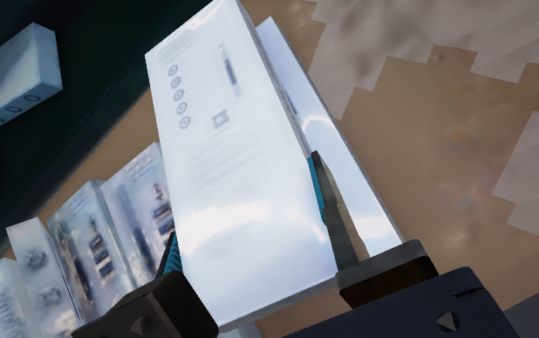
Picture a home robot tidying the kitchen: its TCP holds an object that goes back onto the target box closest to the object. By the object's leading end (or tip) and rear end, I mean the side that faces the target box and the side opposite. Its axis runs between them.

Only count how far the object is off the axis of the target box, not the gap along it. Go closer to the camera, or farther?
Closer.

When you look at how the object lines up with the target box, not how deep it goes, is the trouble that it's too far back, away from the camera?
Yes

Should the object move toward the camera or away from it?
toward

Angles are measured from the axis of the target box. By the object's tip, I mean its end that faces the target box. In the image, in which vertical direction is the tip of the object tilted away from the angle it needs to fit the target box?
Down

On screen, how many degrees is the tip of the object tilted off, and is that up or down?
14°, down

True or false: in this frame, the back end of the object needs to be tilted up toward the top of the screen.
False

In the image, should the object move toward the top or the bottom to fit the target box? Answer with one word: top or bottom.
top

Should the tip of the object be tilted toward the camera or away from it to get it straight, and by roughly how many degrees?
Away from the camera, 9°

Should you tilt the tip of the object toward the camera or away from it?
away

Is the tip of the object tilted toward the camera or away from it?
toward
